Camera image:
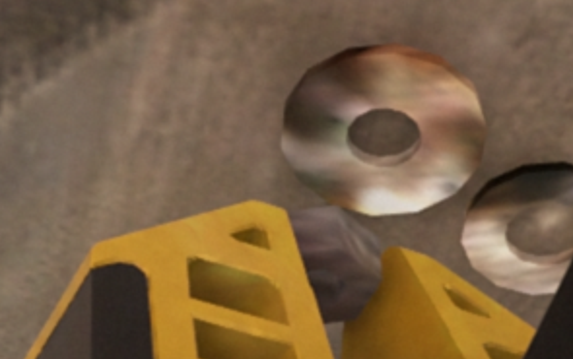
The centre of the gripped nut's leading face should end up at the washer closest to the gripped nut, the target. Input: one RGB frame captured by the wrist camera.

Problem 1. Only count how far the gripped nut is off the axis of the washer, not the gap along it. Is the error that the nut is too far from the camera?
Yes
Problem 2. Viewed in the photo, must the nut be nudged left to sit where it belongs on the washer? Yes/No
No
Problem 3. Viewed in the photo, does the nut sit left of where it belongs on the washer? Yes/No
Yes
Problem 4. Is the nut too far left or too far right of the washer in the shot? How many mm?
Left, 10 mm
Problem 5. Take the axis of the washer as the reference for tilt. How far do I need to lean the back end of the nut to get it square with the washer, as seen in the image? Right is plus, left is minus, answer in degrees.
-3°
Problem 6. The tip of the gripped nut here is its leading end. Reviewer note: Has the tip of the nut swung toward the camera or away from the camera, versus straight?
The tip has swung 6° toward the camera.
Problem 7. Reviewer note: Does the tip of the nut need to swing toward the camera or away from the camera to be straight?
The tip needs to swing 6° away from the camera.
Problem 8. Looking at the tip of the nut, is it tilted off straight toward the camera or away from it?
Toward
